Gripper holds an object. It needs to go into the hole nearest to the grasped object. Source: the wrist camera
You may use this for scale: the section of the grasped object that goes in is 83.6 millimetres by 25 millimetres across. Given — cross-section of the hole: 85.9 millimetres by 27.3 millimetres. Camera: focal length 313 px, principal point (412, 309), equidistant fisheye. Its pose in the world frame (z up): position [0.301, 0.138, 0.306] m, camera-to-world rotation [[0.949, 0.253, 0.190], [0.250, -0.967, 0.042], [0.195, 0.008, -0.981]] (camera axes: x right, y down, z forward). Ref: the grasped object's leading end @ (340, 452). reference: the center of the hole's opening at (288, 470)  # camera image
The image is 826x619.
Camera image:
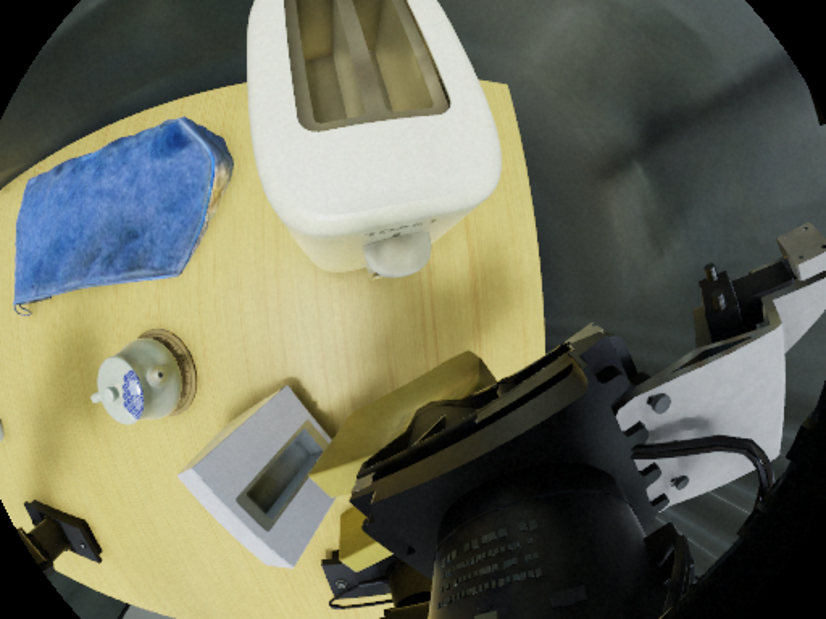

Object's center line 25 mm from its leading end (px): (360, 444)
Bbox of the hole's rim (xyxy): [245, 427, 323, 520]
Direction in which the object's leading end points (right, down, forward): [-0.76, 0.52, 0.39]
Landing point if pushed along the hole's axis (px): (318, 460)
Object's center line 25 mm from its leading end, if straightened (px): (361, 444)

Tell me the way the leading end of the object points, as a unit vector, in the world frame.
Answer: [-0.51, -0.68, -0.53]

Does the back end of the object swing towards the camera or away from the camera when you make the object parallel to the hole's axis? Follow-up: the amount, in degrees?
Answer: 3 degrees away

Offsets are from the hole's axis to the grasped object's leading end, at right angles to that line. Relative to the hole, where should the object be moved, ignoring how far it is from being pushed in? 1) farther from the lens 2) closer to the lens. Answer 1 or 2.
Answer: 2

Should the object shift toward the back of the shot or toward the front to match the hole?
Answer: Toward the front
